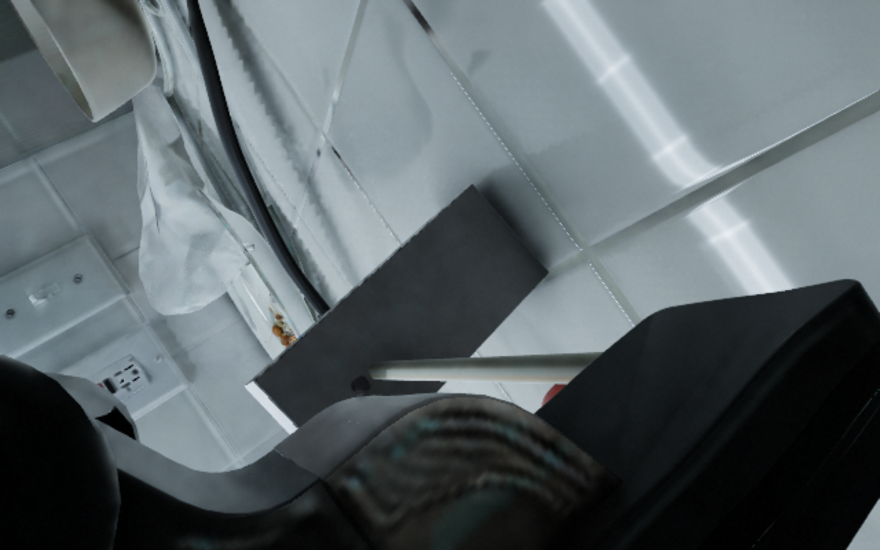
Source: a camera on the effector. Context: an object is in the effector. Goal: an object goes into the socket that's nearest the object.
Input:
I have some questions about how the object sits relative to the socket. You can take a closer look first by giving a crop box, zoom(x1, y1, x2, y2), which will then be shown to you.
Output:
zoom(280, 310, 420, 450)
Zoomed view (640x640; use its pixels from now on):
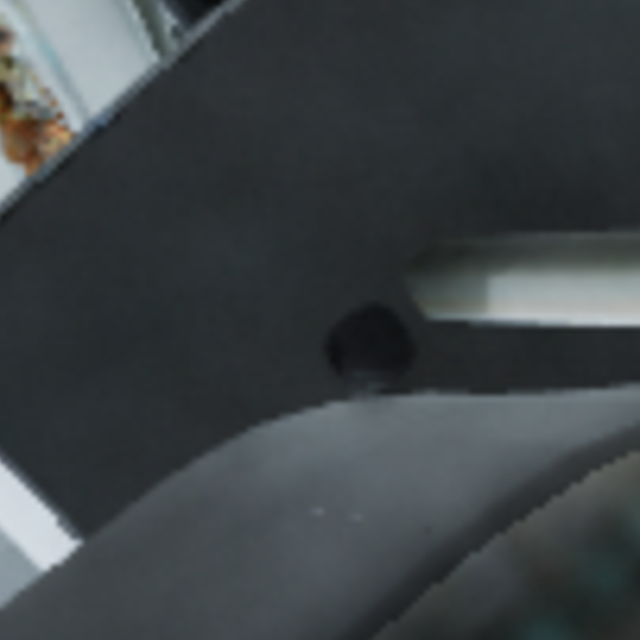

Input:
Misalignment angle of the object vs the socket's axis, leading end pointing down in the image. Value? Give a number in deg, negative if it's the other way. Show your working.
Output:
Leading end at (443, 279)
20 mm back along its center line: (546, 278)
If it were straight, that would be at (540, 259)
The difference has a component of 18.9 px down in the image
At about 19.05 px/mm, that's 18.9 / 19.05 = 1.0 mm
Its rear end leans asin(1.0 / 20) = 3° that way, so its leading end points up in the image
So: -3

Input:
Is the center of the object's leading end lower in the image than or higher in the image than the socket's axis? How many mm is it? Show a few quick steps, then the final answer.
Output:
Leading end at (443, 279), socket at (371, 349)
Gap along the axis ≈ 4.9 mm
Pushed straight in, it lands at (423, 283)
Its miss has a component of 66.4 px up in the image
Scale that way ≈ 16.68 px/mm
Offset = 66.4 / 16.68 = 4.0 mm
So: higher, 4.0 mm

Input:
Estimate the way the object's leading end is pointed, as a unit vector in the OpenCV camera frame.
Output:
[-0.36, 0.14, 0.92]
